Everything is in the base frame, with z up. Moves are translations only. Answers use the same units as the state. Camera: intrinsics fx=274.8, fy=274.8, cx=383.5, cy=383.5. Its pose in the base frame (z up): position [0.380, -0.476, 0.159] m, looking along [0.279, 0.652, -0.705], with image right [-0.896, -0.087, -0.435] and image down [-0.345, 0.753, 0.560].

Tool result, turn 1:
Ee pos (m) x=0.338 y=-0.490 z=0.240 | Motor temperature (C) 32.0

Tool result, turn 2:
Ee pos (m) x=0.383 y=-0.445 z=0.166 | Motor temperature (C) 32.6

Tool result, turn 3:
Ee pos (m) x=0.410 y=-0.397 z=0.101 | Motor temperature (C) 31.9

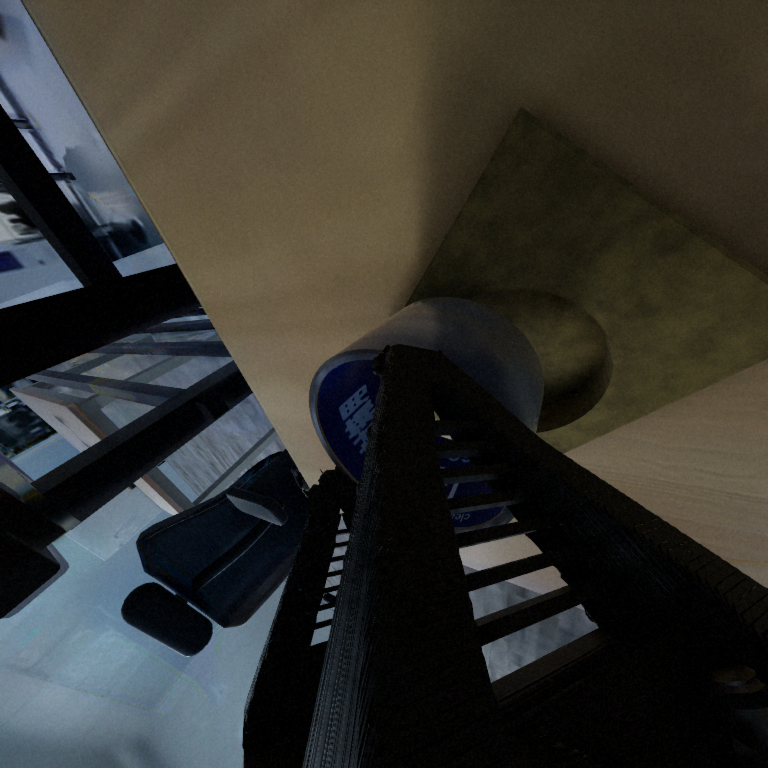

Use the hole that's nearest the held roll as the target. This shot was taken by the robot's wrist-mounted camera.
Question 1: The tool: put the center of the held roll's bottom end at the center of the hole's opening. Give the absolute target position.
x=0.385 y=-0.401 z=0.082
